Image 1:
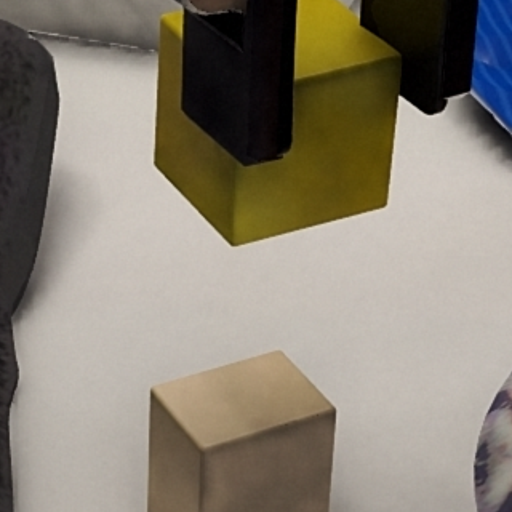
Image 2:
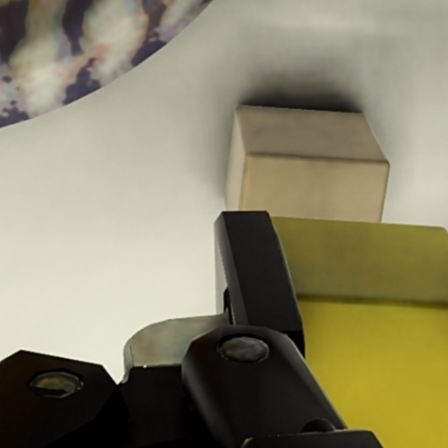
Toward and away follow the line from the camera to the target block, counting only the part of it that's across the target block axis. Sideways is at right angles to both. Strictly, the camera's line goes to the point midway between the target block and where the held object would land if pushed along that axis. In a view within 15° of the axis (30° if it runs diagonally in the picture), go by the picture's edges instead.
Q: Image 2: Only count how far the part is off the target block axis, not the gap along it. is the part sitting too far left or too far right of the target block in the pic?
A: too far left

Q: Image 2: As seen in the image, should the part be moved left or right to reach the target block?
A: Right

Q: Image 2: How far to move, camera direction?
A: 3 mm away from the camera.
